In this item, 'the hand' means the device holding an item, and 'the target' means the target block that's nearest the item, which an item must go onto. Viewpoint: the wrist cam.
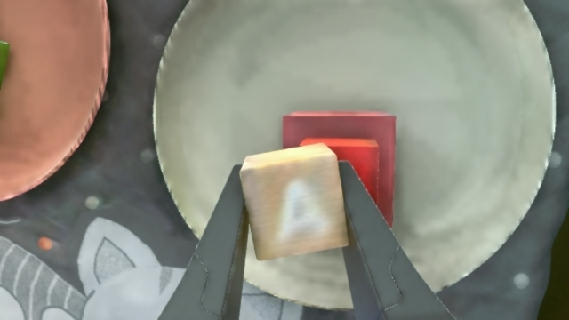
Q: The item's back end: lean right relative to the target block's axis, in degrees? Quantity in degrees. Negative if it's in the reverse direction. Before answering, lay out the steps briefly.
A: Leading end at (291, 187)
20 mm back along its center line: (294, 201)
If it were straight, that would be at (283, 201)
The difference has a component of 10.4 px right
At about 3.11 px/mm, that's 10.4 / 3.11 = 3.3 mm
Its back end leans asin(3.3 / 20) = 9° that way, so its leading end points left
Answer: 9
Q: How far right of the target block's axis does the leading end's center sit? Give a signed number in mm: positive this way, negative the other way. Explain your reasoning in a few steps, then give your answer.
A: Leading end at (291, 187), target block at (337, 185)
Gap along the axis ≈ 7.3 mm
Pushed straight on, it lands at (294, 183)
Its miss has a component of 43.5 px left
Scale that way ≈ 2.64 px/mm
Offset = 43.5 / 2.64 = 16.5 mm
Answer: -16.5
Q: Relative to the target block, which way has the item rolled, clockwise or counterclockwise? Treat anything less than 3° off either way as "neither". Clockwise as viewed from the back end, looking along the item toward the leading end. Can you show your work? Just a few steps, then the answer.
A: Across its leading end, its midline runs from (252, 194) to (330, 180)
Matched to the target block, that would run from (251, 188) to (331, 187)
So it's rolled about 9° counterclockwise
Answer: Counterclockwise
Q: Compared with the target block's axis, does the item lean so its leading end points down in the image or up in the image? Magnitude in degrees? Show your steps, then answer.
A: Leading end at (291, 187)
20 mm back along its center line: (294, 201)
If it were straight, that would be at (283, 201)
The difference has a component of 0.3 px up in the image
At about 3.04 px/mm, that's 0.3 / 3.04 = 0.1 mm
Its back end leans asin(0.1 / 20) = 0° that way
Answer: 0°
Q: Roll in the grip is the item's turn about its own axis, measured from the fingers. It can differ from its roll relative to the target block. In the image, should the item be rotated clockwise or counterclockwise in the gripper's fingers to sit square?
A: clockwise
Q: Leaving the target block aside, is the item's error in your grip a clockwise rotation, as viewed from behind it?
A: No
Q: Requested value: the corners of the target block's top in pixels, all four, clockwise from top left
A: (297, 145), (379, 146), (377, 225), (297, 222)
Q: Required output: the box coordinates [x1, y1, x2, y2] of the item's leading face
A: [244, 141, 337, 232]
